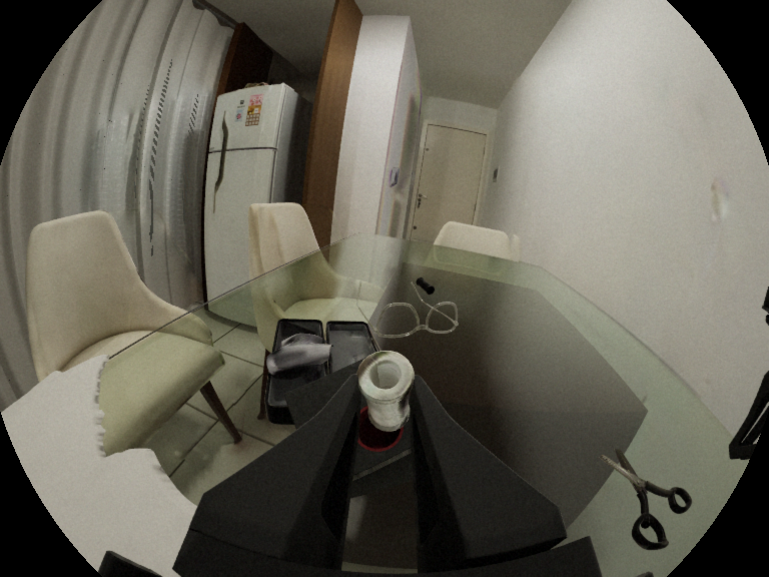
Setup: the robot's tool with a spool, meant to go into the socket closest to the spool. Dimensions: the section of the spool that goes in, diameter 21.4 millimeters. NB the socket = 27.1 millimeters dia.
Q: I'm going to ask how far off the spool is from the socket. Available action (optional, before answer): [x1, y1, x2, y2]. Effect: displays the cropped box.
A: [330, 350, 450, 470]
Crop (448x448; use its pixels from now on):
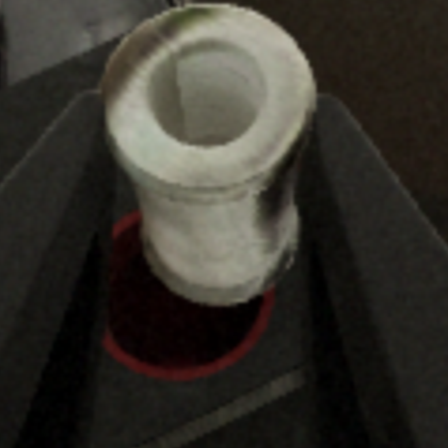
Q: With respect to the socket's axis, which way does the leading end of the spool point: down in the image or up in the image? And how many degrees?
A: 1 degree down
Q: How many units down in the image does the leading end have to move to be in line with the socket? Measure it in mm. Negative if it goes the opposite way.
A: 3
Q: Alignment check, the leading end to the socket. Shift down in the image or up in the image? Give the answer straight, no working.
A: down
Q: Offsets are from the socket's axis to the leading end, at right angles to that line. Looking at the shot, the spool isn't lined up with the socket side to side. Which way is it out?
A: Right
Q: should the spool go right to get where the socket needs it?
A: no
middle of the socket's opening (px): (177, 288)
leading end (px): (220, 233)
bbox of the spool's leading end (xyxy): [143, 164, 297, 306]
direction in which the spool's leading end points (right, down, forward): [0.05, 0.66, 0.75]
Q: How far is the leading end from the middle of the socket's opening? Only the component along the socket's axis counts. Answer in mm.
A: Can't tell exactly when looking along the axis: roughly 12 to 30 mm. A look from the side would settle it.
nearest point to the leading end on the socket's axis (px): (165, 253)
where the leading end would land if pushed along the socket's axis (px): (226, 271)
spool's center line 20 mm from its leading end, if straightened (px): (214, 192)
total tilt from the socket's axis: 1 degree
